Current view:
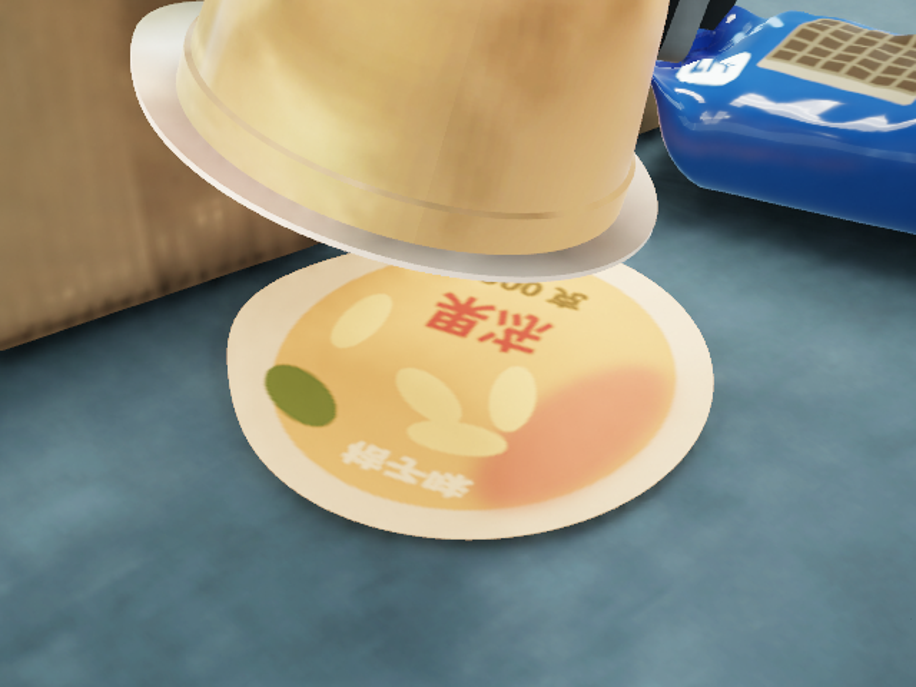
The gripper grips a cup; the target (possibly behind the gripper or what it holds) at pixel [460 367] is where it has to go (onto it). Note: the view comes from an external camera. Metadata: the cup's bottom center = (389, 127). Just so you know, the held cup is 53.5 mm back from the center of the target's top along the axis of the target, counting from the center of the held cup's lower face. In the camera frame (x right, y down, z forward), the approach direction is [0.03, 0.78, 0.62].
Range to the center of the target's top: 33.2 cm
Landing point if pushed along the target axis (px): (403, 378)
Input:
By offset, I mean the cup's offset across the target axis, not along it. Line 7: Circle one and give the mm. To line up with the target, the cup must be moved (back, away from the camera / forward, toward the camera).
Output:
Back, away from the camera, 2 mm
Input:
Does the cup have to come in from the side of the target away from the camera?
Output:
No
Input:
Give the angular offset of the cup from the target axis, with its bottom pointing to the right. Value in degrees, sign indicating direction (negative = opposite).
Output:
-18.0
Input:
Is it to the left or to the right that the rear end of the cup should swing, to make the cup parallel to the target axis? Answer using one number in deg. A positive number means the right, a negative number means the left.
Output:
-18.0
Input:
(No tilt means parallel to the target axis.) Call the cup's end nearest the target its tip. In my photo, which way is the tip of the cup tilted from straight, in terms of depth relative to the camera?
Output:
Toward the camera
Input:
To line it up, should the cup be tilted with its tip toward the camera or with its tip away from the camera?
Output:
Tilt it 5.8° with its tip away from the camera.
